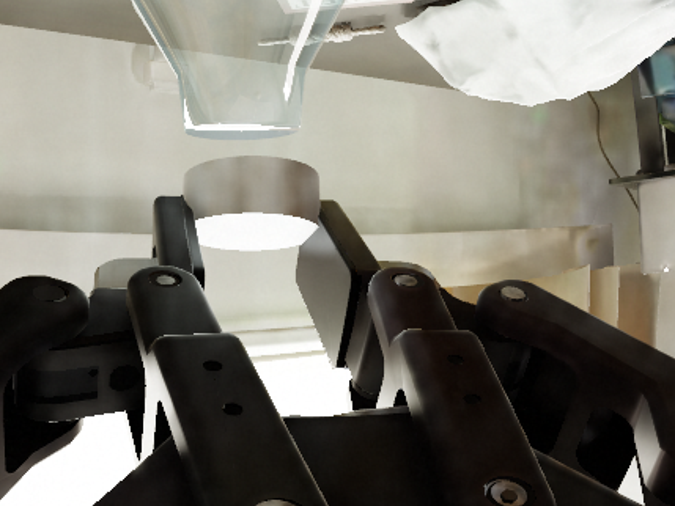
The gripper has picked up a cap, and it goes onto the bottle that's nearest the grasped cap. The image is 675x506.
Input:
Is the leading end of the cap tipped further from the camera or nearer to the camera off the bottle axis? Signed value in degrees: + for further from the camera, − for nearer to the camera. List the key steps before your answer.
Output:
If it were straight, the cap would be seen about 83° from end-on
It's seen about 71° from end-on
Its rear end leans 83 - 71 = 12° nearer to the camera, so its leading end points further from the camera
Answer: 12

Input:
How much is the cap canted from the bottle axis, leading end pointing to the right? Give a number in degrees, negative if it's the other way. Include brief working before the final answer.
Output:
Leading end at (251, 180)
10 mm back along its center line: (251, 224)
If it were straight, that would be at (251, 226)
The difference has a component of 0.8 px to the left
At about 4.68 px/mm, that's 0.8 / 4.68 = 0.2 mm
Its rear end leans asin(0.2 / 10) = 1° that way, so its leading end points to the right
Answer: 1
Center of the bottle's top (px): (242, 130)
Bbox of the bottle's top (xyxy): [183, 119, 301, 140]
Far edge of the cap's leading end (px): (251, 200)
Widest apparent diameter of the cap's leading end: 136 px
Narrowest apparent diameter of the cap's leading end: 45 px
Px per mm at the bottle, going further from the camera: 0.8
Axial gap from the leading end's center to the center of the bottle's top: 10.2 mm
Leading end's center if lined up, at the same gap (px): (243, 178)
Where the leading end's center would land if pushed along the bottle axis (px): (250, 133)
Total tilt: 13 deg
